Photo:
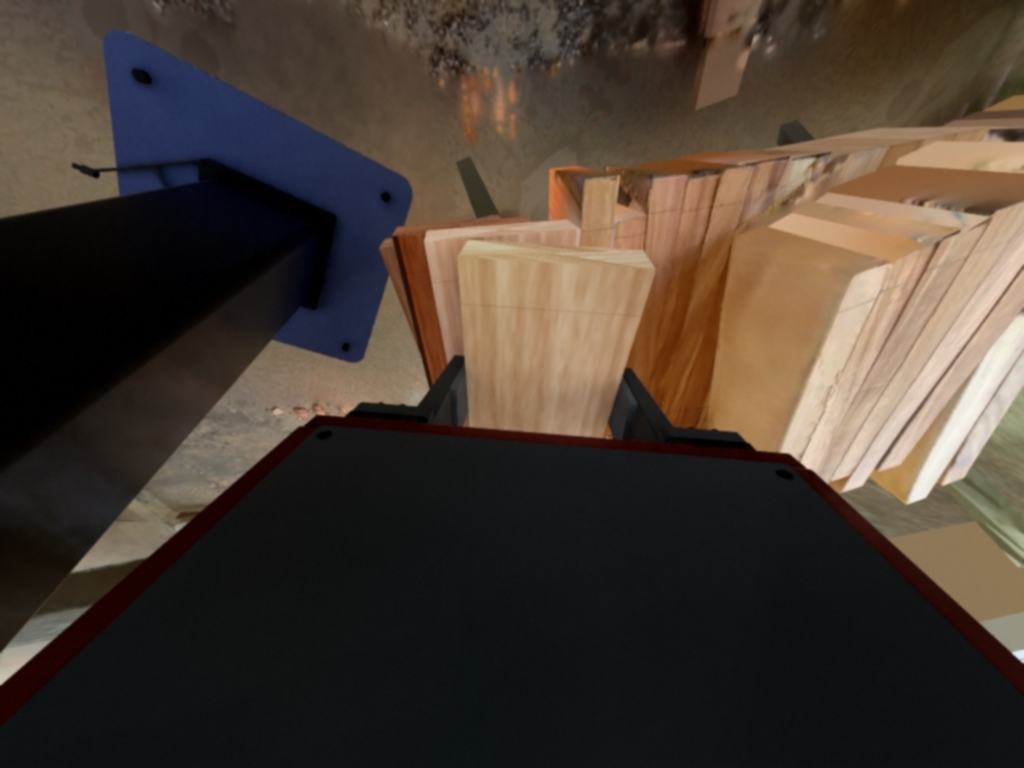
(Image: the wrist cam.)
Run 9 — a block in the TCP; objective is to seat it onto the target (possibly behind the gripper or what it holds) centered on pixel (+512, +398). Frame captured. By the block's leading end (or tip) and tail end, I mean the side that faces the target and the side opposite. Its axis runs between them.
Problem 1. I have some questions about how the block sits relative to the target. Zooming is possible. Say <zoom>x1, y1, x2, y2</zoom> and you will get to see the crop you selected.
<zoom>200, 140, 740, 680</zoom>
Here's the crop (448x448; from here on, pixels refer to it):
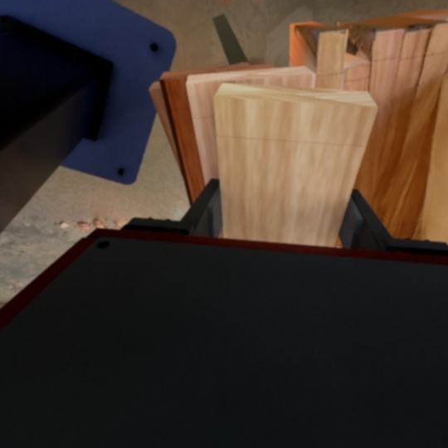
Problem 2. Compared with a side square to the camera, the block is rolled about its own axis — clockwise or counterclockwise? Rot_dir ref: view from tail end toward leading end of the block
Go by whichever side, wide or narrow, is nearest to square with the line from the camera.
clockwise
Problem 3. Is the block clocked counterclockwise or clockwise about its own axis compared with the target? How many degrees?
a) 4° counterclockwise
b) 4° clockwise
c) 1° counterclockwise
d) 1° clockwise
b
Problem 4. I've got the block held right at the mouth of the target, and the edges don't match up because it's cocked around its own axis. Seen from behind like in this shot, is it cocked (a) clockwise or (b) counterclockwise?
a
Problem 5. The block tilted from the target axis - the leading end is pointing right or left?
right
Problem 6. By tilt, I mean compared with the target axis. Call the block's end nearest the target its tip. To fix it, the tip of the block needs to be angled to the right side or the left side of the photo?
It needs to be angled to the left side.
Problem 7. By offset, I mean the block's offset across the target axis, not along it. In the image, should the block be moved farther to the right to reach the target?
No
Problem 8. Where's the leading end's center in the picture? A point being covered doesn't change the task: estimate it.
(278, 224)
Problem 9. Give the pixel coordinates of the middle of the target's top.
(259, 214)
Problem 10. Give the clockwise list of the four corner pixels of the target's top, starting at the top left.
(185, 84), (316, 73), (299, 284), (226, 296)
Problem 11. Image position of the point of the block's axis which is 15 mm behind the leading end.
(278, 239)
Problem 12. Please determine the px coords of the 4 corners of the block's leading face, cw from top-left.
(222, 82), (367, 91), (308, 300), (232, 293)
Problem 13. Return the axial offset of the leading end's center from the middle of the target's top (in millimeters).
15.2 mm
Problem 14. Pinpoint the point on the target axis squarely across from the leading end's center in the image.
(262, 226)
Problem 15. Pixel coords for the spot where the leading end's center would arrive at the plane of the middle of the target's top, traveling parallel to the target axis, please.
(274, 212)
